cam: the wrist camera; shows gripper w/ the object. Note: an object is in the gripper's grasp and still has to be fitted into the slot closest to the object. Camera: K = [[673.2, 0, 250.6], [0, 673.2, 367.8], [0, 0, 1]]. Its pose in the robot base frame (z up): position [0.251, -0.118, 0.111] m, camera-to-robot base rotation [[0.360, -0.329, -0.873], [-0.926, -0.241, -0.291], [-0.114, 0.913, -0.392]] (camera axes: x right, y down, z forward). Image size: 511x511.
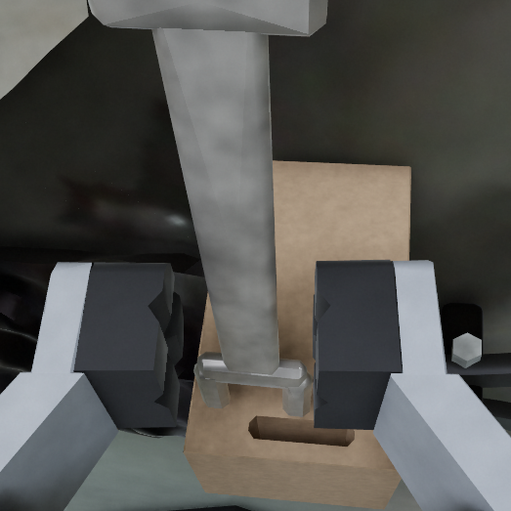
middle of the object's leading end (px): (256, 405)
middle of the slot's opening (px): (301, 431)
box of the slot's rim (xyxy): [247, 415, 355, 447]
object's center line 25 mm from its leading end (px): (249, 347)
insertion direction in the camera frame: [0.06, 0.40, 0.91]
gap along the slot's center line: 11.3 mm
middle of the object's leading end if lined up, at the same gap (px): (301, 411)
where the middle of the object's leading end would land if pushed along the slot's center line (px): (259, 424)
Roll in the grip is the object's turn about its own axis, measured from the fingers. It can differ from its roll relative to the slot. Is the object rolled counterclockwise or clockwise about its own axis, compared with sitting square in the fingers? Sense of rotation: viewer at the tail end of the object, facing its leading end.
clockwise
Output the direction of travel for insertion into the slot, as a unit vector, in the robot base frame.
[-0.91, -0.42, 0.00]
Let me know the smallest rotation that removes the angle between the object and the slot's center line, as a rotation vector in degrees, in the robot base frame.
[0, -1, 1]
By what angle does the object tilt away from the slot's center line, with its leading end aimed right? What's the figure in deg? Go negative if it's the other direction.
-0.7
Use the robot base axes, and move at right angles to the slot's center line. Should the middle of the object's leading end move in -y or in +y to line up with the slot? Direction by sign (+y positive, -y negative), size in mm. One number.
-7.6
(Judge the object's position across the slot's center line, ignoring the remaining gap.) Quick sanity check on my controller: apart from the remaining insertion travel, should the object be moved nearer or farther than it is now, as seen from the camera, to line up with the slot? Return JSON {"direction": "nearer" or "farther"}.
{"direction": "nearer"}
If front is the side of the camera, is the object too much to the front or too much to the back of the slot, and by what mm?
Too much to the back, 1.9 mm.
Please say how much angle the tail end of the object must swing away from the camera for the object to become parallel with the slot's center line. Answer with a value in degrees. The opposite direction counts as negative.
-0.5
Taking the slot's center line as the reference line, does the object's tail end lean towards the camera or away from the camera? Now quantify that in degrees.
0.5 degrees away
